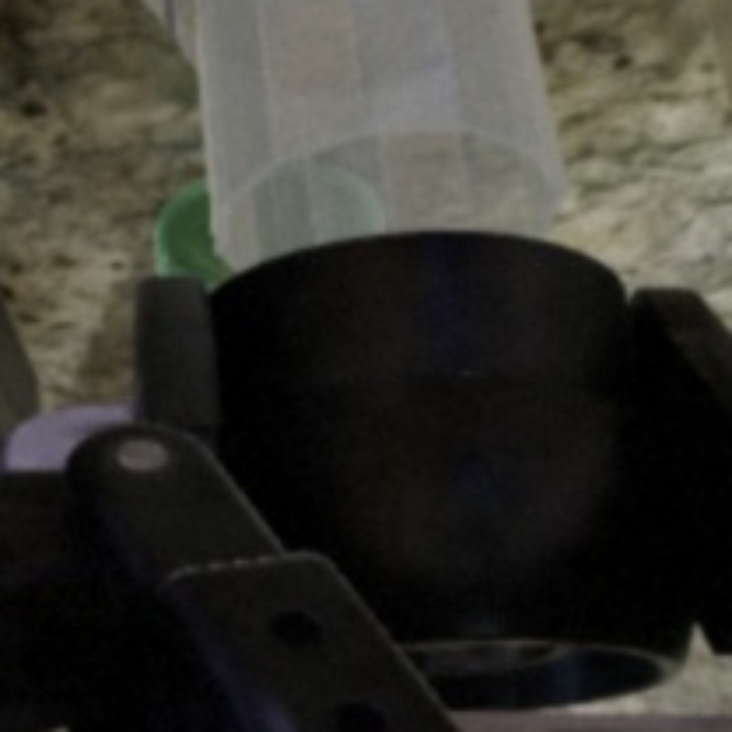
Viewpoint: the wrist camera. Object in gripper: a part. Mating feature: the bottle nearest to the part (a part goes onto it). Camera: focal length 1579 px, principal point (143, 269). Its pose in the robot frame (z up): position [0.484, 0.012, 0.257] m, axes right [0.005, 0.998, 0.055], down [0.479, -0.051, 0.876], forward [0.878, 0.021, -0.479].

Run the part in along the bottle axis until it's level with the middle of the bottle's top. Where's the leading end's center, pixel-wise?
(386, 200)
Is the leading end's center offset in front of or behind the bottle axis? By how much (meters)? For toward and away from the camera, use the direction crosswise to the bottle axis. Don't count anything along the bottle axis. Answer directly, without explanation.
In front, 0.005 m
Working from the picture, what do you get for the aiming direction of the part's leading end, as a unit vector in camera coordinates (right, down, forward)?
[-0.01, -0.91, 0.40]
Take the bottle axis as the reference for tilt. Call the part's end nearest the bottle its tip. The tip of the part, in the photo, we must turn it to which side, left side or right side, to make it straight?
left
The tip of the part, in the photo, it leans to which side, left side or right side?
right
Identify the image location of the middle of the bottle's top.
(386, 222)
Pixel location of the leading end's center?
(404, 320)
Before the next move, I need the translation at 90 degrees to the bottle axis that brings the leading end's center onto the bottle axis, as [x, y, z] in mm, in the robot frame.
[4.8, 0.6, 0.0]
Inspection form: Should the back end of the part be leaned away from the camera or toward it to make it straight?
The back end should be leaned 4° toward the camera.
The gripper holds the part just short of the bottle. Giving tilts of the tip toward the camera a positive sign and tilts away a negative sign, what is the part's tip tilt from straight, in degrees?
+4°
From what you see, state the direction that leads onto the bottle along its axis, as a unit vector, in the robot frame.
[0.00, 0.00, -1.00]
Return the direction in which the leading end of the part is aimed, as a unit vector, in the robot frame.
[-0.08, 0.04, -1.00]
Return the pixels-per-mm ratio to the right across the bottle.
8.7
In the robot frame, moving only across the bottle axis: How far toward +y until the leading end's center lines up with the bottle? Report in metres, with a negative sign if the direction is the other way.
0.001
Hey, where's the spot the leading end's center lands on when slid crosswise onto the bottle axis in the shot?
(404, 339)
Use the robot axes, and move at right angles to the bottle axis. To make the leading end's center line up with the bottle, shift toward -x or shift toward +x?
+x
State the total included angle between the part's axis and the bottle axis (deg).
5°
